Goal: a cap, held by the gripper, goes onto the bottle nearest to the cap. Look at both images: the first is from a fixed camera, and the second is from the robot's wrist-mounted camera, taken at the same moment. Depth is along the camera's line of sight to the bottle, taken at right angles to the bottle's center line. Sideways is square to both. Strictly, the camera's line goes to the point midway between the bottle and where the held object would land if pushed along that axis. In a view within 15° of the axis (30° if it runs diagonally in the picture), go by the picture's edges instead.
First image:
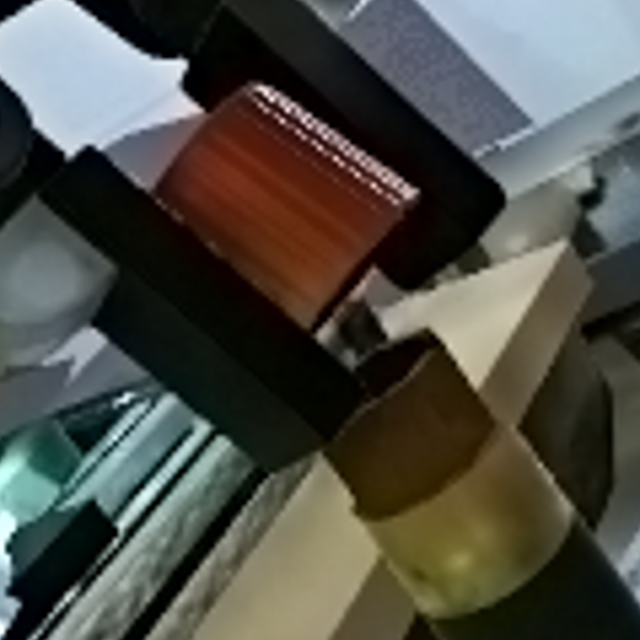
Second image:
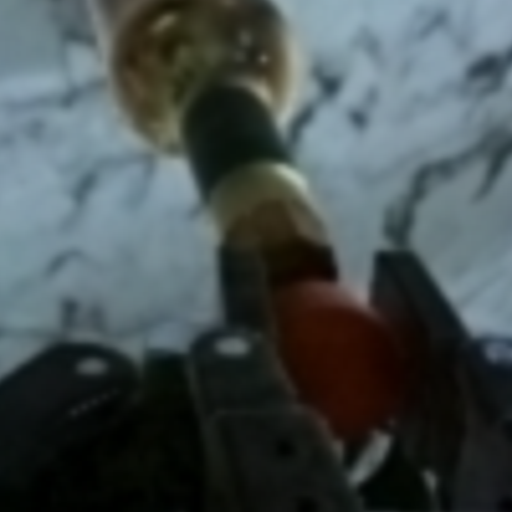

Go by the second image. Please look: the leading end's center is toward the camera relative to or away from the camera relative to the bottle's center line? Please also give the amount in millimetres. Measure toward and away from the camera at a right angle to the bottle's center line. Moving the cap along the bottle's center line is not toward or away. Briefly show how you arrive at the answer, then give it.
The second image: leading end at (312, 342), bottle at (289, 278)
The first image: leading end at (352, 282), bottle at (368, 379)
Let g be the gap along the axis, d the offset away from the second image's camera, and s the offset to the right in the second image
s ≈ -0.4 mm
In the second image it looks 11.7 mm out along the axis: 0.66 g + 0.75 d = 11.7
In the first image it looks 9.4 mm out along the axis: 0.96 g - 0.18 d + 0.22 s = 9.4
Solving: g = 11.0 mm, d = 5.9 mm
So: 5.9 mm away

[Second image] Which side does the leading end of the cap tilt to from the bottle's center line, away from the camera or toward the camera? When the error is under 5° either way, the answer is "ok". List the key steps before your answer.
If it were straight, the cap would be seen about 45° from end-on
It's seen about 22° from end-on
Its tail end leans 45 - 22 = 23° toward the camera, so its leading end points away from the camera
So: Away
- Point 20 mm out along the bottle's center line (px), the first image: (265, 231)
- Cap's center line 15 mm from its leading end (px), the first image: (242, 193)
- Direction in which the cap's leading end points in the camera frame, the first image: [0.78, 0.63, -0.03]
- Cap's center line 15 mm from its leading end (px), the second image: (329, 373)
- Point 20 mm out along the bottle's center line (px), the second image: (320, 353)
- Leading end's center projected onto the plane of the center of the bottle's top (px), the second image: (296, 302)
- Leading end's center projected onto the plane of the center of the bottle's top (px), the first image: (408, 364)

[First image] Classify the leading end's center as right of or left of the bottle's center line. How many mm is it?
4.5 mm right

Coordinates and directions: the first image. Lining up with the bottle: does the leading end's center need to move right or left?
Left
